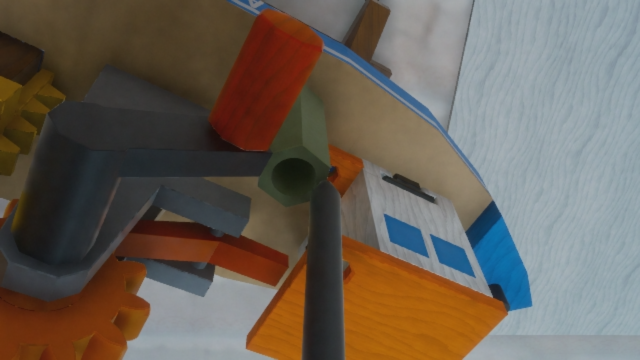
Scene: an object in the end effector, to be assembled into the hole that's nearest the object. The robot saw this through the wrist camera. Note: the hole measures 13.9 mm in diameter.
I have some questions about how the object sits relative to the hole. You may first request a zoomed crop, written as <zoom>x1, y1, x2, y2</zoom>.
<zoom>230, 130, 400, 300</zoom>
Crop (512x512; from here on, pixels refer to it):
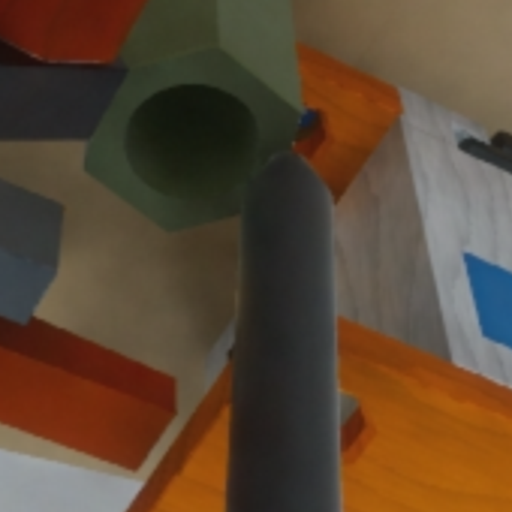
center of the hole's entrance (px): [192, 143]
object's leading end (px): [287, 166]
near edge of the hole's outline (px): [188, 83]
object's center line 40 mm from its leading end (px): [284, 433]
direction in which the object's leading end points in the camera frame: [0.02, -0.53, 0.85]
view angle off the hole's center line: 32°
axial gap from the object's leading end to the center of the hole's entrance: 1.7 mm
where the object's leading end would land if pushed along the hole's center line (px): [286, 157]
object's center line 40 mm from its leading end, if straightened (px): [314, 437]

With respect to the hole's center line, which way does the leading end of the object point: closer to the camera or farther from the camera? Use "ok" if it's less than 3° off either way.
ok

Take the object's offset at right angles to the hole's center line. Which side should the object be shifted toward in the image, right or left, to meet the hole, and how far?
Left, 9.5 mm

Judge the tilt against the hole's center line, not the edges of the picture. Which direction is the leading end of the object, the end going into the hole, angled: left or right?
right

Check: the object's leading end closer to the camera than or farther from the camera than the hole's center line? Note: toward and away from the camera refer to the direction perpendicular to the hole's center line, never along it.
farther

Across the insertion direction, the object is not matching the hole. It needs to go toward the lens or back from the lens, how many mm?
Toward the lens, 2.4 mm.
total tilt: 4°
